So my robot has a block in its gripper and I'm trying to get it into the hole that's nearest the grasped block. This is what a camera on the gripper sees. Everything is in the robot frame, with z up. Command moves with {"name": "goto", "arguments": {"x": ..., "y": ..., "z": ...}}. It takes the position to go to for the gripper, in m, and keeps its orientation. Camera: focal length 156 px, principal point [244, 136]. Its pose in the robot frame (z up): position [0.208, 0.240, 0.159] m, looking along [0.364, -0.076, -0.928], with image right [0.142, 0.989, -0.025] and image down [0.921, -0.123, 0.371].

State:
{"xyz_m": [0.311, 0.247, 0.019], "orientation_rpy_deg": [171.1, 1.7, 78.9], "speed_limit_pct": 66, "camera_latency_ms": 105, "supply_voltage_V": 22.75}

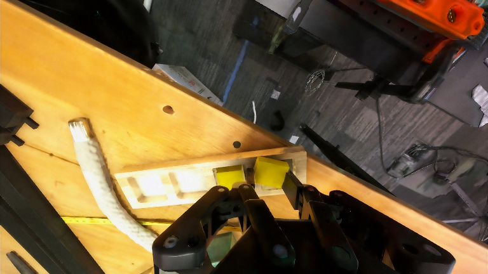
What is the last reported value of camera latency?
105 ms
